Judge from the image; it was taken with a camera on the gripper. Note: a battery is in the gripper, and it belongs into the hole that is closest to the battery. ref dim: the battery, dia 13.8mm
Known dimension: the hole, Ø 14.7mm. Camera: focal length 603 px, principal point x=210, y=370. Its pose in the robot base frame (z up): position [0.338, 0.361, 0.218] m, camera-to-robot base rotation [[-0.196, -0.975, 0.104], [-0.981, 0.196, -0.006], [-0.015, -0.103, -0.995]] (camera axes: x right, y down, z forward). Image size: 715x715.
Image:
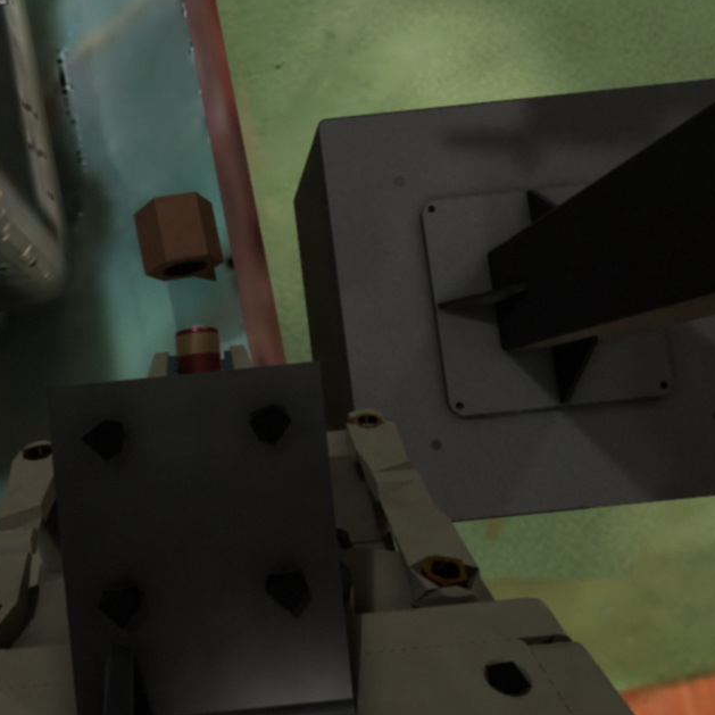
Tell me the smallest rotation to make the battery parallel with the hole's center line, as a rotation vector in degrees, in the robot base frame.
[0, 1, 6]
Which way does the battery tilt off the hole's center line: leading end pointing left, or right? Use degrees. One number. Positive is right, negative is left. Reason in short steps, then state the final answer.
Leading end at x=196, y=326
10 mm back along its center line: x=198, y=357
If it were straight, that would be at x=202, y=356
The difference has a component of 3.2 px left
At about 3.15 px/mm, that's 3.2 / 3.15 = 1.0 mm
Its back end leans asin(1.0 / 10) = 6° that way, so its leading end points right
Final answer: 6
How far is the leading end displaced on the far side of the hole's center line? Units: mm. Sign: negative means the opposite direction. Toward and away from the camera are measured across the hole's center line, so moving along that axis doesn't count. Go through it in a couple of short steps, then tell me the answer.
Leading end at x=196, y=326, hole at x=184, y=268
Gap along the axis ≈ 20.0 mm
Pushed straight in, it lands at x=184, y=266
Its miss has a component of 2.8 px to the near side
Scale that way ≈ 0.86 px/mm
Offset = 2.8 / 0.86 = 3.3 mm
Final answer: -3.3
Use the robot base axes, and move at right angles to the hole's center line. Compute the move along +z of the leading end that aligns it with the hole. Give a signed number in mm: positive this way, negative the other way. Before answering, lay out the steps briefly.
Move right ≈ 0.1 mm, along [0.00, -1.00, 0.00]
Move to the far side ≈ 3.2 mm, along [0.00, 0.00, -1.00]
z: 0.1 × 0.0 + 3.2 × -1.0 = -3.2 mm
Final answer: -3.2
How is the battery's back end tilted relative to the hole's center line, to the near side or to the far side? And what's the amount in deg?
far side, 1°
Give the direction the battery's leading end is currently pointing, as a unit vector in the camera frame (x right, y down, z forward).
[-0.09, -0.99, 0.09]
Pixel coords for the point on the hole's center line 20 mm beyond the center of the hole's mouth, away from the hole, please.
x=196, y=327
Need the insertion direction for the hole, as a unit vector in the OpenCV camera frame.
[-0.20, -0.98, 0.10]
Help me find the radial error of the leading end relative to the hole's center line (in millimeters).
3.2 mm
